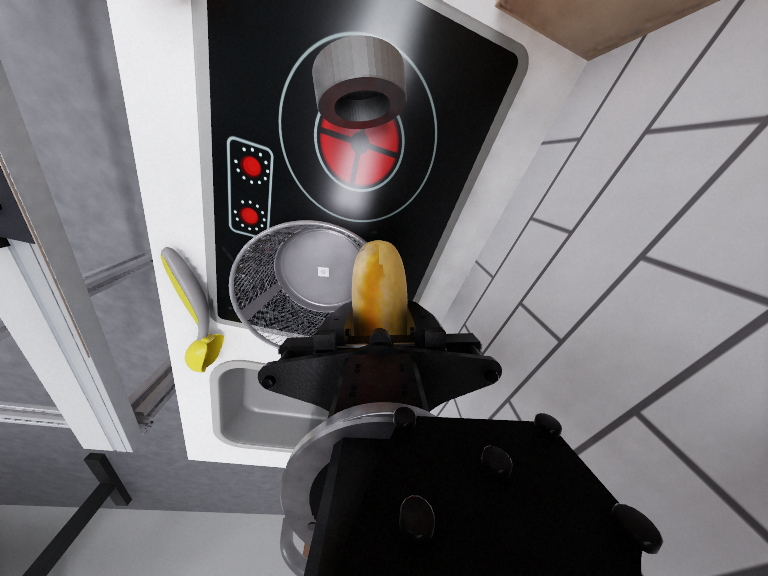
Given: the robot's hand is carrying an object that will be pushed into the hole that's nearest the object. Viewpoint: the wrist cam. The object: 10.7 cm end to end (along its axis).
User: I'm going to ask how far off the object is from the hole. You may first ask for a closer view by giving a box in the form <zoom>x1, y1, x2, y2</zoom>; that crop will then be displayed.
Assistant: <zoom>110, 0, 530, 420</zoom>
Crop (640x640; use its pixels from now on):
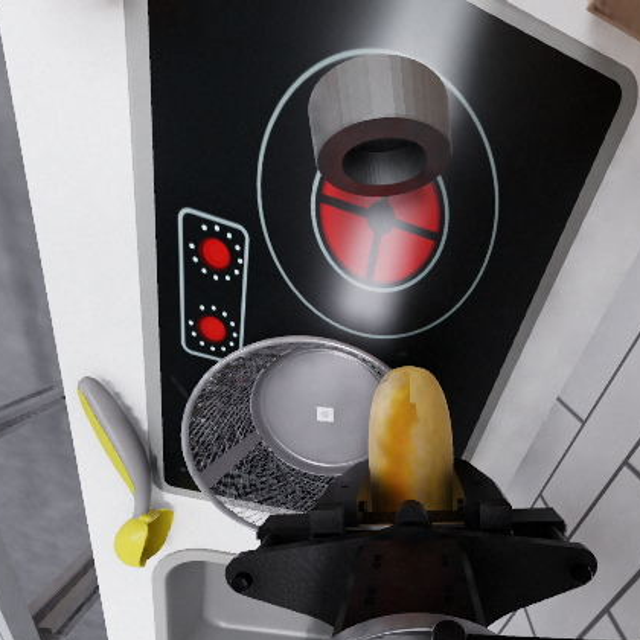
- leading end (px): [408, 365]
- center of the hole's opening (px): [385, 164]
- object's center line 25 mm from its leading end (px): [410, 425]
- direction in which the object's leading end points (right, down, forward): [-0.03, -0.98, -0.21]

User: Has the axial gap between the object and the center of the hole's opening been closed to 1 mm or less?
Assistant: no
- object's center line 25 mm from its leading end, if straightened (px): [414, 425]
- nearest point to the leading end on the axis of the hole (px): [407, 366]
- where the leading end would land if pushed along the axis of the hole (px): [387, 176]

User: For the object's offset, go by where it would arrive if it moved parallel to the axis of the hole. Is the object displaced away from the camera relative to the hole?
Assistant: Yes

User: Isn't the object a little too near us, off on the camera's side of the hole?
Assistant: No

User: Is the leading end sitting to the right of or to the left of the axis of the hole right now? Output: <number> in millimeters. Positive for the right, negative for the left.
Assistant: 0

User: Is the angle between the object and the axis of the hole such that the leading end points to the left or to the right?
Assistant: right
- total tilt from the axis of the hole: 5 degrees
